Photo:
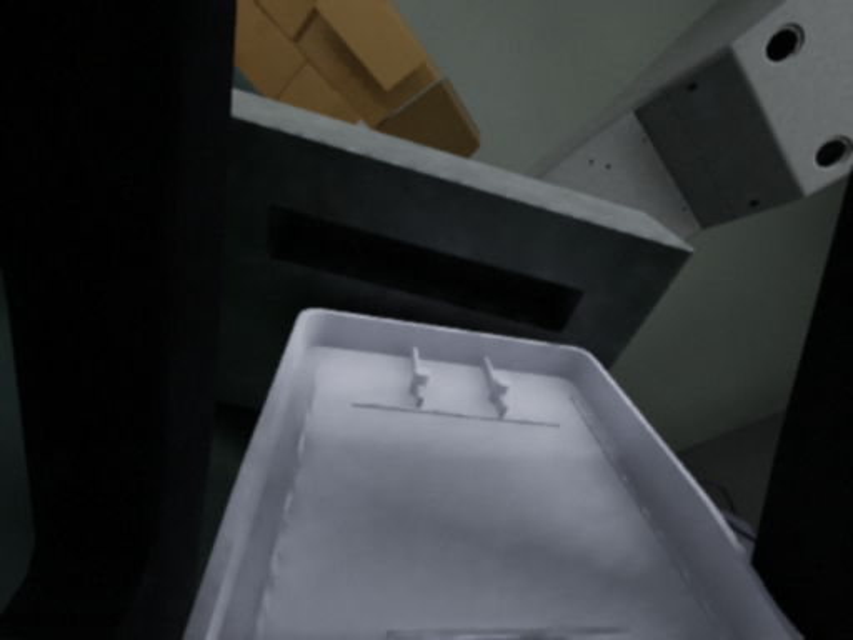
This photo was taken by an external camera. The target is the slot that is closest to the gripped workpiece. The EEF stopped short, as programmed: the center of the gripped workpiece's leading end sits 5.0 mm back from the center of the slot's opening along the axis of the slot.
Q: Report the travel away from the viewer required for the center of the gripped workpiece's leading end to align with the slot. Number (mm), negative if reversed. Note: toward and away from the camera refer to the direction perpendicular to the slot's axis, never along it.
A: -15.5
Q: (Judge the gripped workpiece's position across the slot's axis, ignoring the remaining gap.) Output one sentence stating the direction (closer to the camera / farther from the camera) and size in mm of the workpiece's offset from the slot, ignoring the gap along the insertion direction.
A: The workpiece is 15.5 mm farther from the camera.
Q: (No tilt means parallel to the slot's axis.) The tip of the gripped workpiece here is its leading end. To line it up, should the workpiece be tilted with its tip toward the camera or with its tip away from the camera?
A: Tilt it 3° with its tip toward the camera.
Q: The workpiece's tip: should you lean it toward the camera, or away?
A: toward
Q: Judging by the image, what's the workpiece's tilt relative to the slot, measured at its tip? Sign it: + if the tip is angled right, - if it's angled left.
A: -9°
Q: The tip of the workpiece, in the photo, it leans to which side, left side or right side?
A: left
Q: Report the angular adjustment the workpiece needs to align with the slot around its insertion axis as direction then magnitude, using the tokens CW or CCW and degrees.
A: CW 2
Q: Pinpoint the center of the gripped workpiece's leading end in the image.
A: (451, 345)
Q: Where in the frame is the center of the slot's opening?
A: (426, 273)
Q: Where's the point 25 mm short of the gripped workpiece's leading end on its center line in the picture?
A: (473, 424)
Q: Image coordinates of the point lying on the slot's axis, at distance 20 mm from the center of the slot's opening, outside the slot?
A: (420, 324)
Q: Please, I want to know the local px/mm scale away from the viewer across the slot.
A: 4.1
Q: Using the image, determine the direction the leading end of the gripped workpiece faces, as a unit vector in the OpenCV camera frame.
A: [-0.10, -0.50, 0.86]
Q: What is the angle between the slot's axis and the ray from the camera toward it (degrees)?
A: 27
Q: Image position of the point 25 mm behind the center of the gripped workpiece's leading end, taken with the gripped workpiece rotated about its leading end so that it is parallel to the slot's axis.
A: (450, 430)
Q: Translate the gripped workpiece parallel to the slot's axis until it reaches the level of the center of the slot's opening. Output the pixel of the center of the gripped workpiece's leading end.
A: (451, 332)
